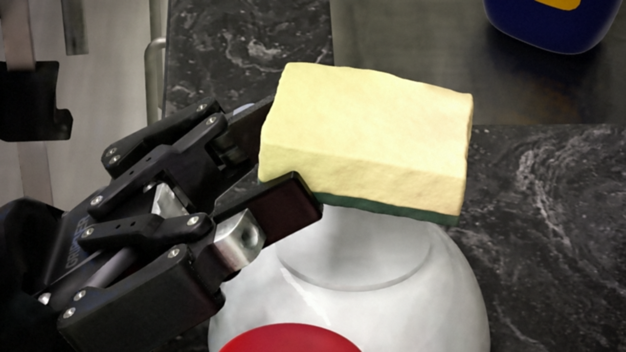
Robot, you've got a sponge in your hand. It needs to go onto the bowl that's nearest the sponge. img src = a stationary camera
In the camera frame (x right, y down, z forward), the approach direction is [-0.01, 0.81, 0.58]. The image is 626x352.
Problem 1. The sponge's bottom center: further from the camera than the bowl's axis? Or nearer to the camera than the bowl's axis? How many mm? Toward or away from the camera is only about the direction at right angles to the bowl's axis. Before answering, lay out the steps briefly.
Bottom at (365, 165), bowl at (352, 237)
Gap along the axis ≈ 38.1 mm
Pushed straight on, it lands at (362, 241)
Its miss has a component of 4.0 px nearer to the camera
Scale that way ≈ 1.5 px/mm
Offset = 4.0 / 1.5 = 2.7 mm
Final answer: Nearer, 2.7 mm
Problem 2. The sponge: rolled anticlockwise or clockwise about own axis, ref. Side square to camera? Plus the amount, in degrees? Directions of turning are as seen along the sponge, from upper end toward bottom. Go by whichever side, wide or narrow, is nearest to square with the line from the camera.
Clockwise, 1°
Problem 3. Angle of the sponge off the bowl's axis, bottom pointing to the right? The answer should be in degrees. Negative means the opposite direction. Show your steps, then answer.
Bottom at (365, 165)
20 mm back along its center line: (372, 121)
If it were straight, that would be at (366, 123)
The difference has a component of 5.9 px to the right
At about 2.58 px/mm, that's 5.9 / 2.58 = 2.3 mm
Its upper end leans asin(2.3 / 20) = 7° that way, so its bottom points to the left
Final answer: -7
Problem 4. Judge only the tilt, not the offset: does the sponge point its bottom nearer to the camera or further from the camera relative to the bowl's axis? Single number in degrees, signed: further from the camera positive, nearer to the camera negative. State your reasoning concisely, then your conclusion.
Bottom at (365, 165)
20 mm back along its center line: (372, 121)
If it were straight, that would be at (366, 123)
The difference has a component of 2.0 px further from the camera
At about 1.45 px/mm, that's 2.0 / 1.45 = 1.4 mm
Its upper end leans asin(1.4 / 20) = 4° that way, so its bottom points nearer to the camera
Final answer: -4
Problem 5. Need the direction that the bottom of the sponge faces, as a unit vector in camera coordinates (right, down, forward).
[-0.13, 0.84, 0.52]
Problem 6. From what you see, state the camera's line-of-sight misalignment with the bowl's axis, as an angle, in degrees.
53°
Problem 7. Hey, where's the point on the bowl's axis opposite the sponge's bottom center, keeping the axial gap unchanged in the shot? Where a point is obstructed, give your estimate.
(354, 161)
